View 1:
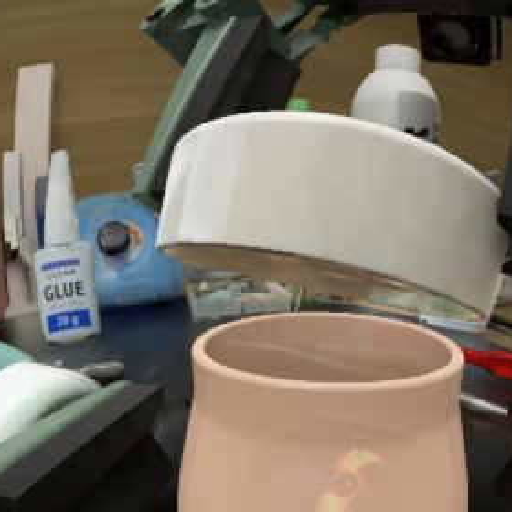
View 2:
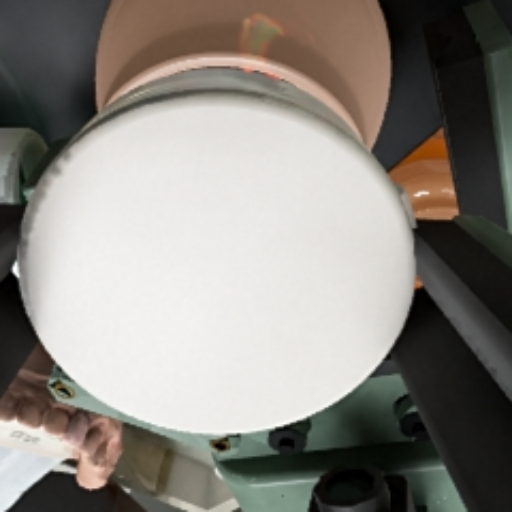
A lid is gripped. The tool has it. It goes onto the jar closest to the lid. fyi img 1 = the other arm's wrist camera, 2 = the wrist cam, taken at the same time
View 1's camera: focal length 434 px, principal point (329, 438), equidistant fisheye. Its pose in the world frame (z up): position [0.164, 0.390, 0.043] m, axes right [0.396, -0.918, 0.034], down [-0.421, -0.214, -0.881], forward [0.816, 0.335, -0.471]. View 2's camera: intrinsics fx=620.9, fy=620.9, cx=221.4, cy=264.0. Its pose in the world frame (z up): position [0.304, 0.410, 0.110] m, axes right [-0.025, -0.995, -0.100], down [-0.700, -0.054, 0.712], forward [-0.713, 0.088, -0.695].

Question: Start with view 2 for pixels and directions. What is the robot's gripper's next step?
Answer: Swing the lid's rear end 2.6 degrees left and 16.0 degrees away from the camera, pivoting on its leading end. Shift the lid 3.1 mm toward the camera. Then guide it straight on.
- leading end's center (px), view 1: (321, 282)
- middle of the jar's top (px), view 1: (328, 338)
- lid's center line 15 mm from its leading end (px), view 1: (340, 201)
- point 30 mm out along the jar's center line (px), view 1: (334, 173)
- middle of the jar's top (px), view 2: (226, 184)
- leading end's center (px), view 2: (218, 236)
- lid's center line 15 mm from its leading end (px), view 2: (216, 283)
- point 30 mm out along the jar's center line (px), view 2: (206, 312)
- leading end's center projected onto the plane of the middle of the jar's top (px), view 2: (224, 197)
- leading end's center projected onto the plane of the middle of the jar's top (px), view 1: (319, 341)
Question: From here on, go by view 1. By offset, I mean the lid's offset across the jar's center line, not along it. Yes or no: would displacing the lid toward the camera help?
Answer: No
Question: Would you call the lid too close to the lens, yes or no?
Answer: Yes
